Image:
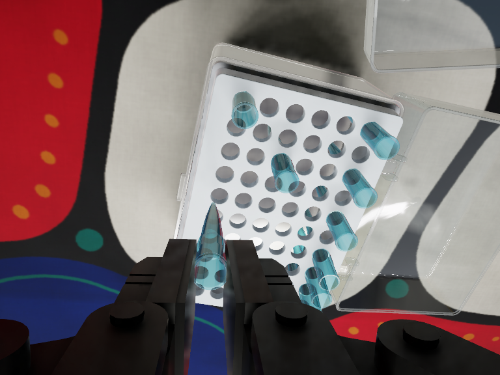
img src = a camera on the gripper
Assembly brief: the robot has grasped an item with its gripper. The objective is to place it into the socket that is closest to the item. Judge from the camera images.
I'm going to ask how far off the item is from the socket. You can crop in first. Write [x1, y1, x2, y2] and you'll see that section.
[160, 160, 260, 260]
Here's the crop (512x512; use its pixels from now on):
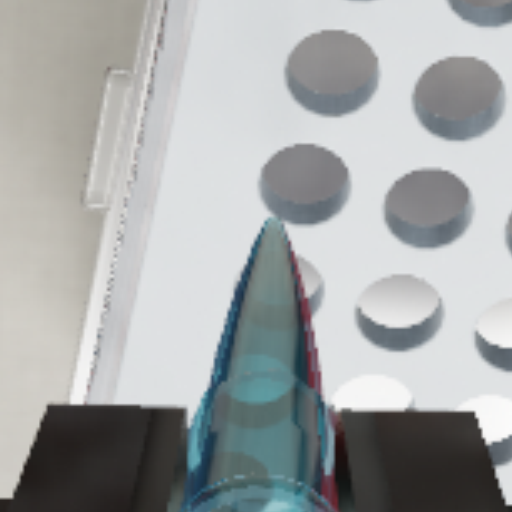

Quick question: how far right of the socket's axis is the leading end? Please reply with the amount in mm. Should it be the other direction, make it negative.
-2.5

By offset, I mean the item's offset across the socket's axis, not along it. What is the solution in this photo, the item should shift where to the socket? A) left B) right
B

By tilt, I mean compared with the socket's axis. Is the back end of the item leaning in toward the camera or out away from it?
toward

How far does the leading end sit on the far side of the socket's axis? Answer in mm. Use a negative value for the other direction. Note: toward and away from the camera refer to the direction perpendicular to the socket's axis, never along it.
0.0

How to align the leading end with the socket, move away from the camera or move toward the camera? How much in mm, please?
0.0 mm

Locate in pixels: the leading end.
(273, 224)

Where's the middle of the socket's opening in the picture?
(305, 185)

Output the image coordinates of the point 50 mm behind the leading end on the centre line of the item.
(264, 429)

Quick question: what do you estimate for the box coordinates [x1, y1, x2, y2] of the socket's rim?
[259, 144, 350, 224]

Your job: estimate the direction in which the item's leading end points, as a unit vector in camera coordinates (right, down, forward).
[-0.08, -0.19, 0.98]

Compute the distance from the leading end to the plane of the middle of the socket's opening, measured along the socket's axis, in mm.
6.8 mm

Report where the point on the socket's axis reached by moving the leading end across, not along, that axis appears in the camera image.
(304, 225)
